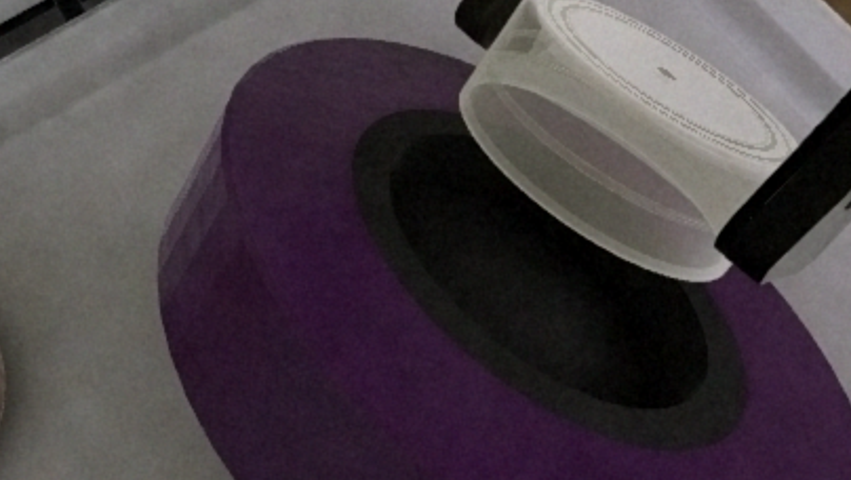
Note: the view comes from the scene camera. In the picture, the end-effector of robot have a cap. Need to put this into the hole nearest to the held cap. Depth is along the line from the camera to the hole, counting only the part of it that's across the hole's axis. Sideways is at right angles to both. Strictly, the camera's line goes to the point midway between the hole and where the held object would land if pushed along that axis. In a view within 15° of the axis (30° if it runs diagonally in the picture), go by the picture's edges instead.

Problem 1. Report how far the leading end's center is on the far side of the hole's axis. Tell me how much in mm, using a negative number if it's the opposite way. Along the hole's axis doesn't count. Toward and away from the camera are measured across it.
17.9
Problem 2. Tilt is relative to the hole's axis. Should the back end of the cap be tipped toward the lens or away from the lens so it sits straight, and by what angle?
Toward the lens, 4°
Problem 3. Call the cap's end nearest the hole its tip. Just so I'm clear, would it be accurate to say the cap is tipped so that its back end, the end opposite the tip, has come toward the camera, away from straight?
No
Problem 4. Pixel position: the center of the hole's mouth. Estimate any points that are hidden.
[547, 254]
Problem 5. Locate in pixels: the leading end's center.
[590, 171]
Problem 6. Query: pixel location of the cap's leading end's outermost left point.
[467, 83]
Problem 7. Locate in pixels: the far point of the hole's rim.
[594, 195]
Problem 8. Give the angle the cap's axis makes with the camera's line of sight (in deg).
70°
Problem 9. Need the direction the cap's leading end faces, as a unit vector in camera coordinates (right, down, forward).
[-0.43, 0.80, 0.43]
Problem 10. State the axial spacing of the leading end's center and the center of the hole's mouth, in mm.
5.5 mm
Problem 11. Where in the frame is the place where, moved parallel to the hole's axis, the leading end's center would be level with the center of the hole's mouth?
[569, 198]
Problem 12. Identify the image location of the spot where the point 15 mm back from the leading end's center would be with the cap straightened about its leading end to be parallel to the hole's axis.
[653, 94]
